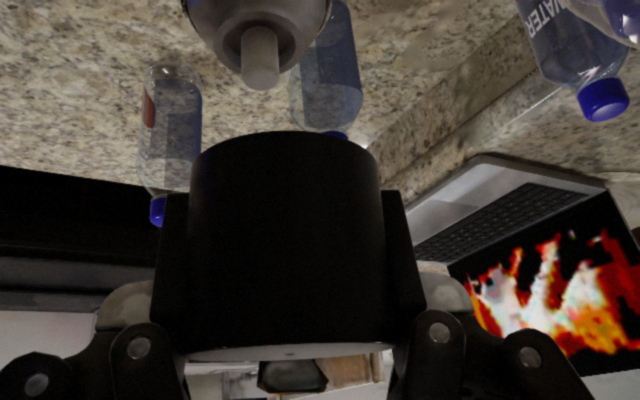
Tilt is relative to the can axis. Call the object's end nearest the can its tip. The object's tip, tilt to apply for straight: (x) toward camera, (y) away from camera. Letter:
y
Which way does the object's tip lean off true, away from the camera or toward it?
Toward
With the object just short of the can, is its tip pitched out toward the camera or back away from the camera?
Out toward the camera
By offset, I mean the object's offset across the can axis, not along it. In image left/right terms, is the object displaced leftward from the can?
No
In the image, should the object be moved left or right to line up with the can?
Left
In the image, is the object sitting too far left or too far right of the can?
Right
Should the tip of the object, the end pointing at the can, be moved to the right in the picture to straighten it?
No
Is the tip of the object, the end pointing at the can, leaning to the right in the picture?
Yes
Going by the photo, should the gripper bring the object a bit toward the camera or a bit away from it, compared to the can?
A bit away from the camera, 3.1 mm.
